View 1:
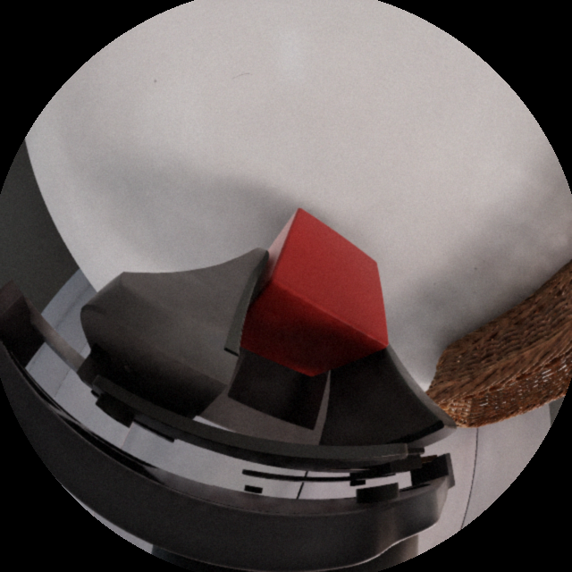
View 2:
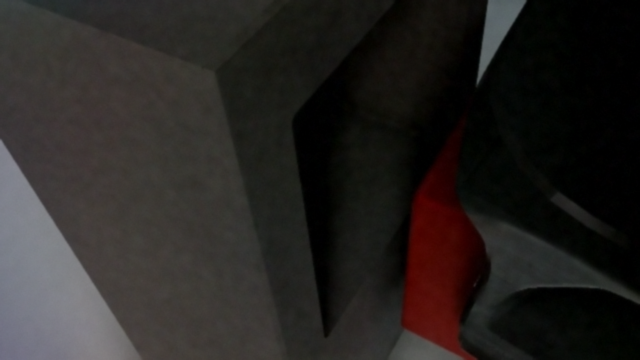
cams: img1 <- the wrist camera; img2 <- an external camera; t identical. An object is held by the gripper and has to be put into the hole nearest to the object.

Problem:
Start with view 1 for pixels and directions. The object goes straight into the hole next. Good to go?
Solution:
Not yet. Tilt the object's tail end 3 degrees down in the image and 2 degrees toward the camera, pivoting on its leading end. Turn it 4 degrees clockwise, as seen from its tail end. Shift the object 27.4 mm down in the image and 7.7 mm toward the camera. Then guide it straight in.
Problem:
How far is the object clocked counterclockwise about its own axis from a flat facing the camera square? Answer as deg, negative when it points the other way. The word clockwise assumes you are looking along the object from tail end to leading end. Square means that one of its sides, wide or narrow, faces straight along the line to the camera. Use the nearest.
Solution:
28
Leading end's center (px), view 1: (281, 320)
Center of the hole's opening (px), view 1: (289, 372)
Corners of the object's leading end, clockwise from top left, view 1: (255, 268), (321, 306), (311, 377), (223, 339)
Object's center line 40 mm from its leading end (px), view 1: (327, 279)
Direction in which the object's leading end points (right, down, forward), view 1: [-0.49, 0.53, 0.69]
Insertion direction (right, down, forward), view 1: [-0.49, 0.48, 0.73]
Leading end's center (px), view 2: (459, 173)
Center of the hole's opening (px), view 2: (397, 136)
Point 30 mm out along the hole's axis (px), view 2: (588, 206)
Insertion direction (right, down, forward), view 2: [-0.85, -0.35, 0.39]
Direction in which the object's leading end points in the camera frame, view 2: [-0.86, -0.38, 0.34]
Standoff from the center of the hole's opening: 5.3 mm
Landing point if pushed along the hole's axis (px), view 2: (434, 164)
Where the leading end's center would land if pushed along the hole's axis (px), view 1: (276, 323)
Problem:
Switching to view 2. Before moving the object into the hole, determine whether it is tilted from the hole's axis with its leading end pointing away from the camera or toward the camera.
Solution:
Toward
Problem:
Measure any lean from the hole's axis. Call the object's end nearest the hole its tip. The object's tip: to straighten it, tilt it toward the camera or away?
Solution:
Away, by 3°.
